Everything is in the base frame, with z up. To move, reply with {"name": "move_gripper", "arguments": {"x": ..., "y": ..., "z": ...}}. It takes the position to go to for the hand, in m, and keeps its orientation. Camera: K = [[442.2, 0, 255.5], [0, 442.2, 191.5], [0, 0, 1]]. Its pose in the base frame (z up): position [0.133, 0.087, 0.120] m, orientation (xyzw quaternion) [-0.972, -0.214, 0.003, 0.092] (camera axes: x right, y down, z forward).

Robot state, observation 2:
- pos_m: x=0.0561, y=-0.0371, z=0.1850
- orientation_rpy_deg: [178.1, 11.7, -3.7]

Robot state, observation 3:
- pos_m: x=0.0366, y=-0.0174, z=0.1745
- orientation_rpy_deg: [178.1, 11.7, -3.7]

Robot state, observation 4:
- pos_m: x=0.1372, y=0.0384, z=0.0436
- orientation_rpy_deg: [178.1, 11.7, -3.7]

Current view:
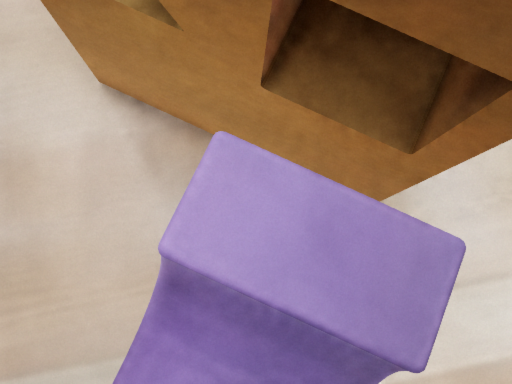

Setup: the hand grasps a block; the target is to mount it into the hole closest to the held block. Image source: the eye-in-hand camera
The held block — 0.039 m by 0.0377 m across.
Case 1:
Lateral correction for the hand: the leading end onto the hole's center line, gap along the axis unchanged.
{"name": "move_gripper", "arguments": {"x": 0.1356, "y": 0.0384, "z": 0.0412}}
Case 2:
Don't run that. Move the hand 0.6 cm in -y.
{"name": "move_gripper", "arguments": {"x": 0.1372, "y": 0.0324, "z": 0.0436}}
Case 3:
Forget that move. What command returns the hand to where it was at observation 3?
{"name": "move_gripper", "arguments": {"x": 0.0366, "y": -0.0174, "z": 0.1745}}
